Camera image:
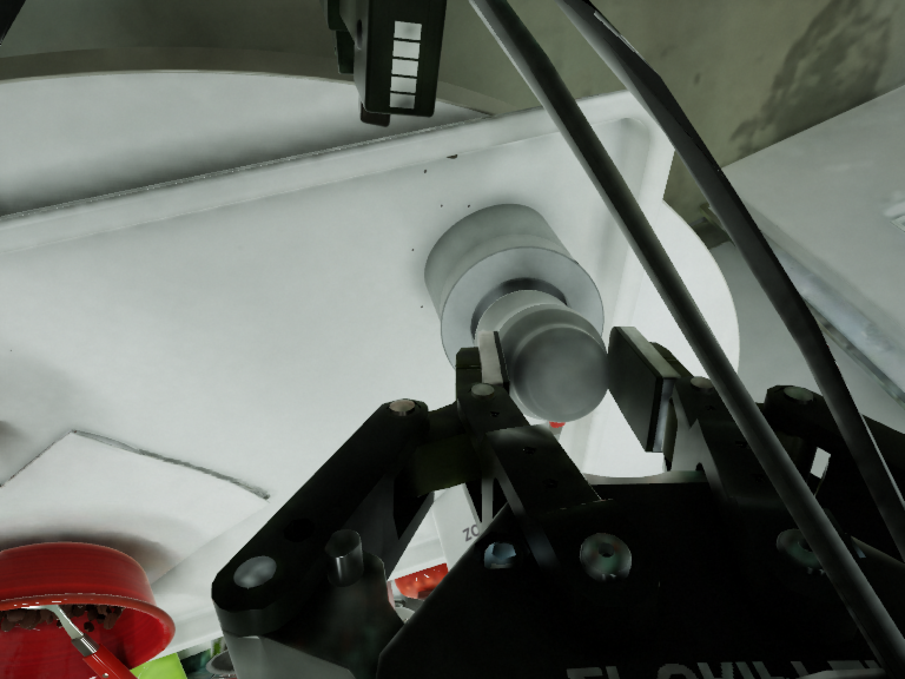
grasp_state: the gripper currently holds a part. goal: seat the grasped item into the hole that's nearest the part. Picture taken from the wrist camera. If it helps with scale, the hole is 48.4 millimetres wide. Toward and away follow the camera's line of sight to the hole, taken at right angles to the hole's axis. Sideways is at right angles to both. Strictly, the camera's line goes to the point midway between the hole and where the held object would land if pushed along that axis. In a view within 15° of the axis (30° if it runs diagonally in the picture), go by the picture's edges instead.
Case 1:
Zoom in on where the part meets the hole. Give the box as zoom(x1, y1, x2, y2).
zoom(330, 230, 680, 580)
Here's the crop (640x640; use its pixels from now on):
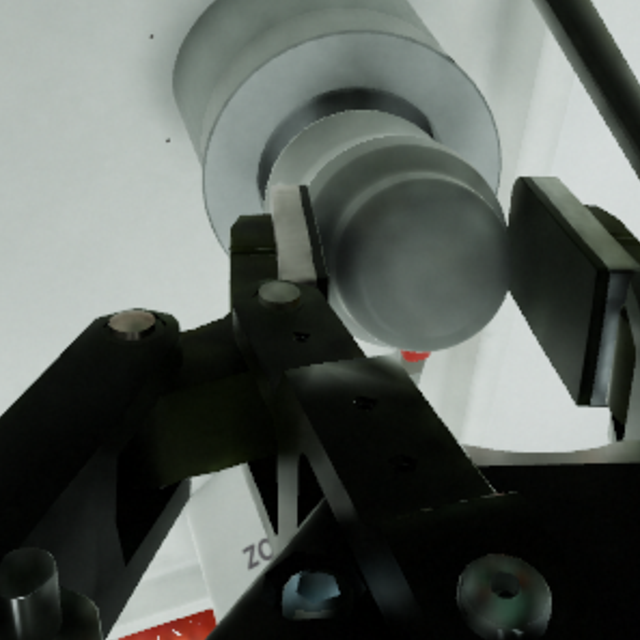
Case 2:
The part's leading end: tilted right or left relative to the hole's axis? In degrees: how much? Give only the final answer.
left, 5°
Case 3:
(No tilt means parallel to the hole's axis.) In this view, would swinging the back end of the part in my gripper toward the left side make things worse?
No
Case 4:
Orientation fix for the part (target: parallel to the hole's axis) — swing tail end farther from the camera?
yes
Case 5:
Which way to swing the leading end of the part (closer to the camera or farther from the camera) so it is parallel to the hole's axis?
closer
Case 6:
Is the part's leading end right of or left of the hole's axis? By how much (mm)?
left, 1 mm
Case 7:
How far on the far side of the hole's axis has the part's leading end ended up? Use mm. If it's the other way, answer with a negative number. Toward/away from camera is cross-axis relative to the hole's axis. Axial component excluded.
-4
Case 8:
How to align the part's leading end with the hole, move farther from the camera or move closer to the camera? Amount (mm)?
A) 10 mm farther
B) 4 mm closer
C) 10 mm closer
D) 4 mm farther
D
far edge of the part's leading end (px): (397, 291)
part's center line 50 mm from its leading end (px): (403, 246)
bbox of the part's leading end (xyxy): [264, 109, 455, 299]
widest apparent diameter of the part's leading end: 193 px
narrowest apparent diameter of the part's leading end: 187 px
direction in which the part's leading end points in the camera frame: [-0.02, -0.14, 0.99]
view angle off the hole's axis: 23°
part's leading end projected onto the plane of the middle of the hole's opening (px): (344, 167)
